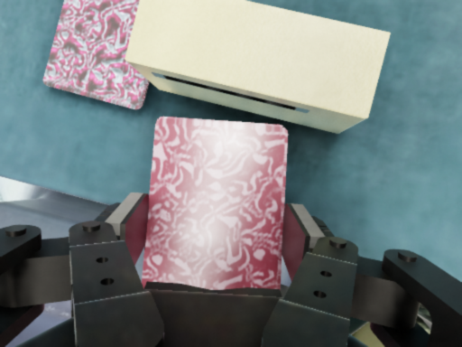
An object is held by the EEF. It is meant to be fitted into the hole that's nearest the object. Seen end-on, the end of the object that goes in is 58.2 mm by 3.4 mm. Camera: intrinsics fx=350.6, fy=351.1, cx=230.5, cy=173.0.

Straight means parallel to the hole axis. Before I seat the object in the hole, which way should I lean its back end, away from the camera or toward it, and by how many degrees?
Away from the camera, by 7 degrees.

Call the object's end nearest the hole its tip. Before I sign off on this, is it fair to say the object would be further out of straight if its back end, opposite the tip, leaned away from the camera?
No

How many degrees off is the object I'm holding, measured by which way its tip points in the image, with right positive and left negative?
-10°

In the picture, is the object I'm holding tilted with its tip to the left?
Yes

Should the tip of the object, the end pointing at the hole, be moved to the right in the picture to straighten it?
Yes
